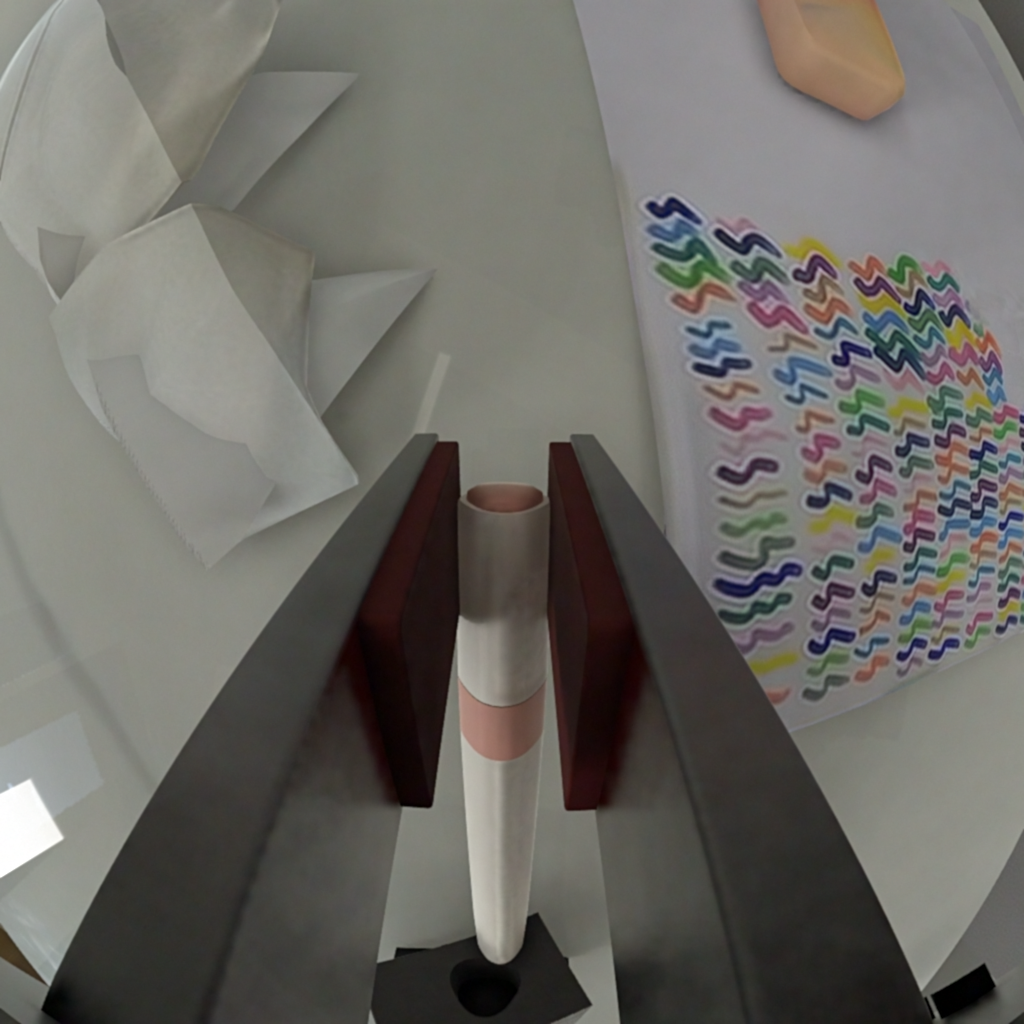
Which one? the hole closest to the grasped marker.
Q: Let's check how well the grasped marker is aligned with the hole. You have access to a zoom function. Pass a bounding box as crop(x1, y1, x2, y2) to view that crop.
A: crop(310, 784, 550, 1024)
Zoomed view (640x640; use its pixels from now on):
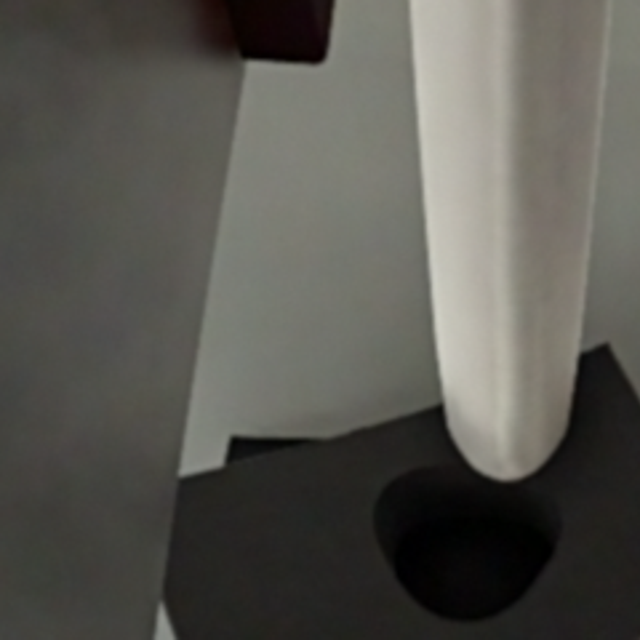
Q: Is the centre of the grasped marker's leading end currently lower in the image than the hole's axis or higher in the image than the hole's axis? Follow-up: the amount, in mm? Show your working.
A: Leading end at (507, 430), hole at (466, 535)
Gap along the axis ≈ 1.2 mm
Pushed straight in, it lands at (507, 433)
Its miss has a component of 103.6 px toward the top of the picture
Scale that way ≈ 8.44 px/mm
Offset = 103.6 / 8.44 = 12.3 mm
So: 12.3 mm higher
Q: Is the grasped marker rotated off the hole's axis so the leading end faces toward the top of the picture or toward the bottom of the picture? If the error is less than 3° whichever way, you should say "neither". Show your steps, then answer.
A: Leading end at (507, 430)
50 mm back along its center line: (508, 176)
If it were straight, that would be at (502, 259)
The difference has a component of 86.1 px toward the top of the picture
At about 11.04 px/mm, that's 86.1 / 11.04 = 7.8 mm
Its rear end leans asin(7.8 / 50) = 9° that way, so its leading end points toward the bottom of the picture
So: down
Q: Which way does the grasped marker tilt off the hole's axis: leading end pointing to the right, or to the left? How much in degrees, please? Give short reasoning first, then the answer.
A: Leading end at (507, 430)
50 mm back along its center line: (508, 176)
If it were straight, that would be at (502, 259)
The difference has a component of 4.6 px to the right
At about 13.2 px/mm, that's 4.6 / 13.2 = 0.3 mm
Its rear end leans asin(0.3 / 50) = 0° that way
So: 0°
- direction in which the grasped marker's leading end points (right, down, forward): [-0.02, 0.96, 0.28]
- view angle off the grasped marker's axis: 25°
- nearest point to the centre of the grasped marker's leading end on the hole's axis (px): (466, 533)
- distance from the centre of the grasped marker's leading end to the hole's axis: 12.9 mm
